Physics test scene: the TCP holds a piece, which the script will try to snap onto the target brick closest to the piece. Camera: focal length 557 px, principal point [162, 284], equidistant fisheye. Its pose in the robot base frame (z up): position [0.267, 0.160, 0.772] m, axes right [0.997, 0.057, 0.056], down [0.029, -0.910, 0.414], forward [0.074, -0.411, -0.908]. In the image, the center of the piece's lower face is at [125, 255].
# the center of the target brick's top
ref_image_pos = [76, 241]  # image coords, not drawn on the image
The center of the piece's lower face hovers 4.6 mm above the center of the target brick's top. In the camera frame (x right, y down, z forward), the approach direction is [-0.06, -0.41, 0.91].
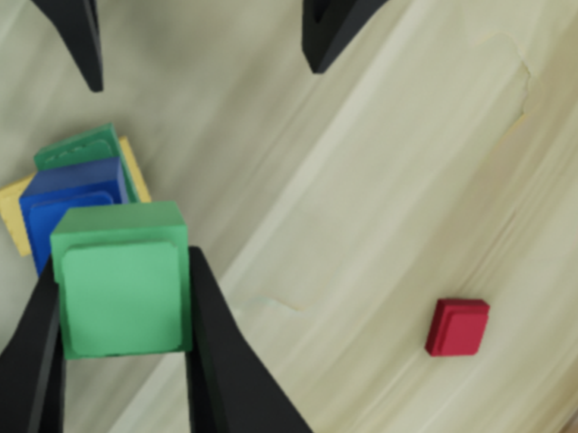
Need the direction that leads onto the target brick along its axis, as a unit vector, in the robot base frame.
[0.00, 0.00, -1.00]

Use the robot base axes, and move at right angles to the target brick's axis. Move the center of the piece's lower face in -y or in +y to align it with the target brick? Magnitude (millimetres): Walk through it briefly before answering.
Move right ≈ -15.5 mm, along [0.99, -0.11, 0.00]
Move away from the camera ≈ -0.6 mm, along [-0.11, -0.99, 0.00]
y: -15.5 × -0.11 + -0.6 × -0.99 = 2.3 mm
So: 2.3 mm +y

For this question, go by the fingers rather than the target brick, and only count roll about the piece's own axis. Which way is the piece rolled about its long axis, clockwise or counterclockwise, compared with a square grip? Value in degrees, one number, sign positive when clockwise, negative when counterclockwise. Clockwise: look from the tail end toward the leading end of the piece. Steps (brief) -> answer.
Across its leading end, its midline runs from [73, 259] to [177, 251]
Square in the fingers, that would run from [73, 255] to [177, 255]
So it's rolled about 4° counterclockwise
So: -4

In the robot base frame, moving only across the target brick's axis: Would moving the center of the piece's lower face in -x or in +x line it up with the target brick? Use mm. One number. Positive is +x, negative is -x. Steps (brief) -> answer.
Move right ≈ -15.5 mm, along [0.99, -0.11, 0.00]
Move away from the camera ≈ -0.6 mm, along [-0.11, -0.99, 0.00]
x: -15.5 × 0.99 + -0.6 × -0.11 = -15.3 mm
So: -15.3

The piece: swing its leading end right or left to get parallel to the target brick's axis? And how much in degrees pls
1° left

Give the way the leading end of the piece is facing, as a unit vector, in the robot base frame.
[0.01, -0.13, -0.99]

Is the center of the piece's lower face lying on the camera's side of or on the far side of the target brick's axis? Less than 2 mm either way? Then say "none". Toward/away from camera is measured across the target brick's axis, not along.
none

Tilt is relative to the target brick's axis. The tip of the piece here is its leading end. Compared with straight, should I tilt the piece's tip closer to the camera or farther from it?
Closer to the camera.

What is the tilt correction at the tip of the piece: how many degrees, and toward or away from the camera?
7° toward the camera

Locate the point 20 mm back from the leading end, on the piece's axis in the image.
[124, 273]

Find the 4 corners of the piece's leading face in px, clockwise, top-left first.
[68, 207], [175, 200], [180, 301], [78, 308]

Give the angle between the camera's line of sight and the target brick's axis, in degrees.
21

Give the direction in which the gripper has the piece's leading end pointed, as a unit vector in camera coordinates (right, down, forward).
[-0.05, -0.29, 0.95]

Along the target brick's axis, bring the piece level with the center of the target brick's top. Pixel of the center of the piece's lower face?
[125, 250]

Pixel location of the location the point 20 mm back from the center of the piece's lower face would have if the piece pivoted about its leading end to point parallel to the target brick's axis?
[124, 282]
